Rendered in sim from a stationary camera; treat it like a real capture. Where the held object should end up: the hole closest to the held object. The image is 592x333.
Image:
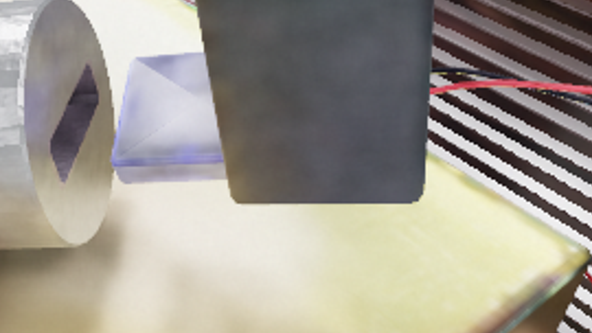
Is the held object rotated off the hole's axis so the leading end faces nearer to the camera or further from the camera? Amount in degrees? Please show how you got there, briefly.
If it were straight, the held object would be seen about 73° from end-on
It's seen about 72° from end-on
Its back end leans 73 - 72 = 1° nearer to the camera, so its leading end points further from the camera
Answer: 1 degree further
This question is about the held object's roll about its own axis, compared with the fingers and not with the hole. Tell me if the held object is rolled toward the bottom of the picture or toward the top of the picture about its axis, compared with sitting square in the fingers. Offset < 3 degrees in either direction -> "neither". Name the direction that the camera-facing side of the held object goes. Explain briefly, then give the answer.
Across its leading end, its midline runs from [113, 176] to [134, 66]
Square in the fingers, that would run from [108, 163] to [138, 79]
So it's rolled about 15° toward the bottom of the picture
Answer: down
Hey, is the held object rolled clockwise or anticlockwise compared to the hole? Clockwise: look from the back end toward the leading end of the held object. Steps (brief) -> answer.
Across its leading end, its midline runs from [113, 176] to [134, 66]
Matched to the hole, that would run from [107, 162] to [138, 79]
So it's rolled about 16° anticlockwise
Answer: anticlockwise
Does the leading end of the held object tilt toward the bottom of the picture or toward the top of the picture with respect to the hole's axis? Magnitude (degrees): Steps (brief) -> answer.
Leading end at [124, 117]
50 mm back along its center line: [509, 93]
If it were straight, that would be at [508, 90]
The difference has a component of 3.5 px toward the bottom of the picture
At about 8.07 px/mm, that's 3.5 / 8.07 = 0.4 mm
Its back end leans asin(0.4 / 50) = 0° that way
Answer: 0 degrees
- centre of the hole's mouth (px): [76, 120]
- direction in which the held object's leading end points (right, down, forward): [-0.96, 0.06, 0.26]
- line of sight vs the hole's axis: 69 degrees
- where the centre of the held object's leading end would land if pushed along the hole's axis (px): [70, 121]
